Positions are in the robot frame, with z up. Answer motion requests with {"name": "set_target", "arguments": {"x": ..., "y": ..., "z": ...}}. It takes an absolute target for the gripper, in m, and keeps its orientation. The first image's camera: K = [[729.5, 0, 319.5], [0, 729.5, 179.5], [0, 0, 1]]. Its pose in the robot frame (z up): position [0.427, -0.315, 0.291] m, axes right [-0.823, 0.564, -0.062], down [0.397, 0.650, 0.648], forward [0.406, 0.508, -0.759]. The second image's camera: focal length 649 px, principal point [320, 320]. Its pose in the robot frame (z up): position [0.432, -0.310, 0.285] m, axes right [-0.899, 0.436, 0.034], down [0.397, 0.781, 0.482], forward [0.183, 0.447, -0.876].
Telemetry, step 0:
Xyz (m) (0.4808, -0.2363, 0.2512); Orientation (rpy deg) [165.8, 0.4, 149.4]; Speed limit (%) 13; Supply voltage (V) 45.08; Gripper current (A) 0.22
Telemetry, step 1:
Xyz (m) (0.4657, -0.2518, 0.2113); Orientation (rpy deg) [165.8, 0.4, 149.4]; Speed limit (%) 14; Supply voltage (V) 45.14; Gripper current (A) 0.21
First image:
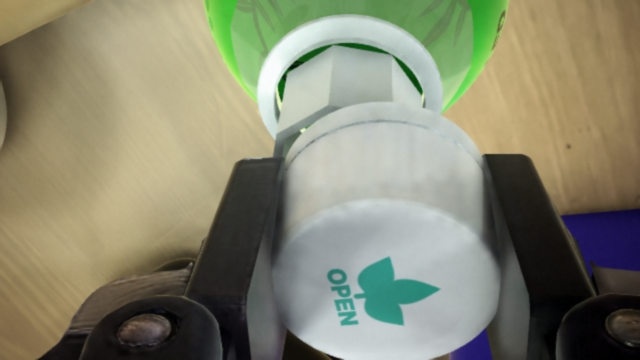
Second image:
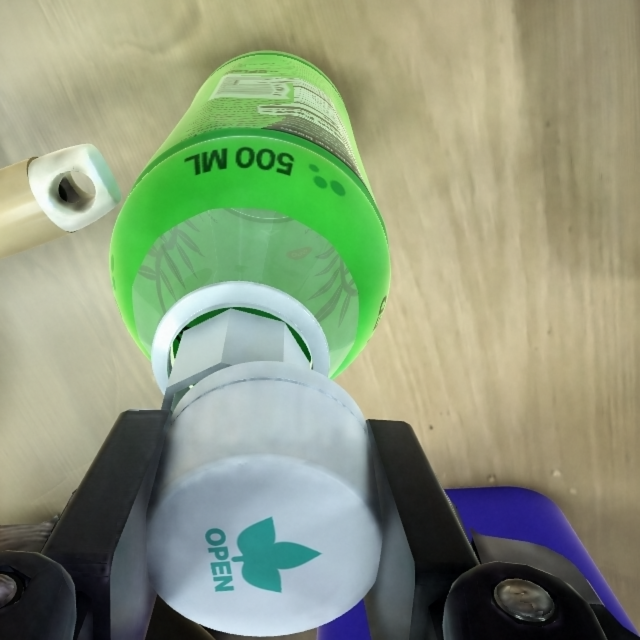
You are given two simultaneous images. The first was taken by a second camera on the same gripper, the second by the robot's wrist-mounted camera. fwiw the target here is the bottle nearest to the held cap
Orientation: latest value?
[165.8, 0.4, 149.4]

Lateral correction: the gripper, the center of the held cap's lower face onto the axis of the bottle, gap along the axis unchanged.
{"name": "set_target", "arguments": {"x": 0.4717, "y": -0.2530, "z": 0.2113}}
